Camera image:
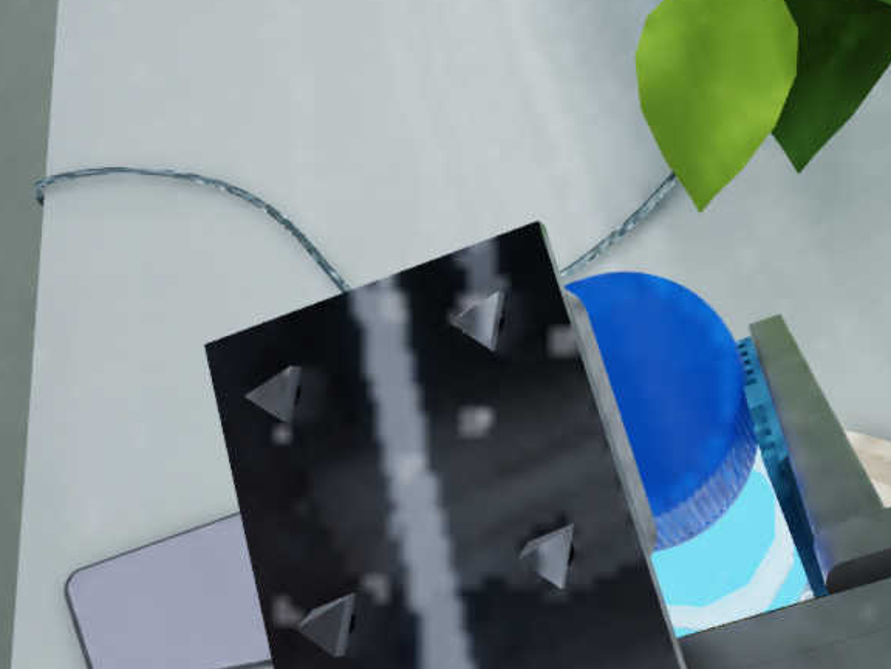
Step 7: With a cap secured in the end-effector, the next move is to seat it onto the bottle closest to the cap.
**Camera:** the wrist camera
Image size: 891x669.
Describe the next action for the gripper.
Shift the cap 2.8 mm right and 8.3 mm toward the bottom of the picture. Then push it straight on.
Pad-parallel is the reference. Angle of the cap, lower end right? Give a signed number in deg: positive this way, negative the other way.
-1
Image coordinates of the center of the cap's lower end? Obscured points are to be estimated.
(637, 430)
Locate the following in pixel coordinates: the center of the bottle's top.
(683, 510)
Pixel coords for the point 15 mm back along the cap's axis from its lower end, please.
(615, 399)
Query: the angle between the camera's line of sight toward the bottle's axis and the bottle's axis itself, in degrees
18°
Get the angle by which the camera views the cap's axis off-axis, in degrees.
23°
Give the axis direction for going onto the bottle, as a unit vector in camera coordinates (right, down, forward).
[0.31, 0.50, 0.81]
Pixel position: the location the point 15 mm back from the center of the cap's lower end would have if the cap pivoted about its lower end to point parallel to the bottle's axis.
(614, 400)
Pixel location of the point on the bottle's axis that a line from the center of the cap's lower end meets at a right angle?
(657, 478)
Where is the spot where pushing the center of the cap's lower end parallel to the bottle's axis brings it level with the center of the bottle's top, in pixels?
(665, 466)
